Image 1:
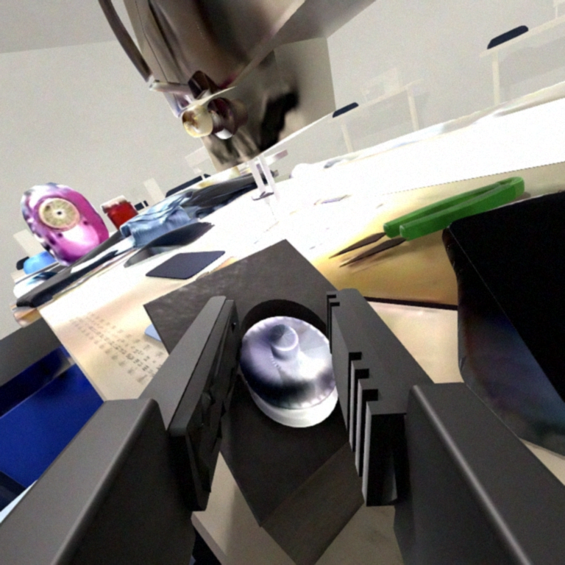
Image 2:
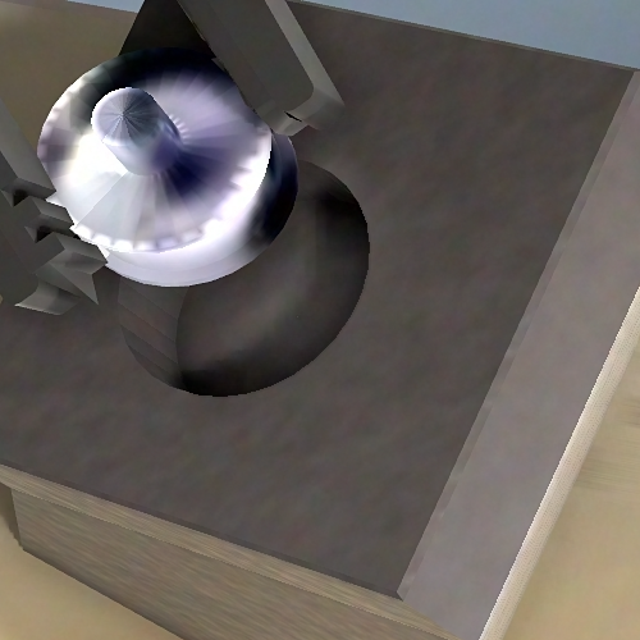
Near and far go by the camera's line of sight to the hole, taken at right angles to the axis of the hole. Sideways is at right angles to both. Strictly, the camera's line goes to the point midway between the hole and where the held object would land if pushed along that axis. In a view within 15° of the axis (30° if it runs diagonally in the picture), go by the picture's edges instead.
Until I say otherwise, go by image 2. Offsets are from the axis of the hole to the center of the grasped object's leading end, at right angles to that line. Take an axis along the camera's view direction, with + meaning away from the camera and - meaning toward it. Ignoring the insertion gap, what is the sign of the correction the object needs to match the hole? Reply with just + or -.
-

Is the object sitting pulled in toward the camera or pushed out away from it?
Pushed out away from the camera, 10.7 mm.

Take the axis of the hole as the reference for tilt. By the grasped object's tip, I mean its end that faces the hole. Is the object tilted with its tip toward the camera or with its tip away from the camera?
It's tilted 9.4° with its tip away from the camera.

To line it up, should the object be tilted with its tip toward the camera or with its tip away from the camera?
Tilt it 9.4° with its tip toward the camera.

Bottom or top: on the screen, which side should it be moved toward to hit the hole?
bottom

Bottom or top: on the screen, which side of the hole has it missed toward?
top
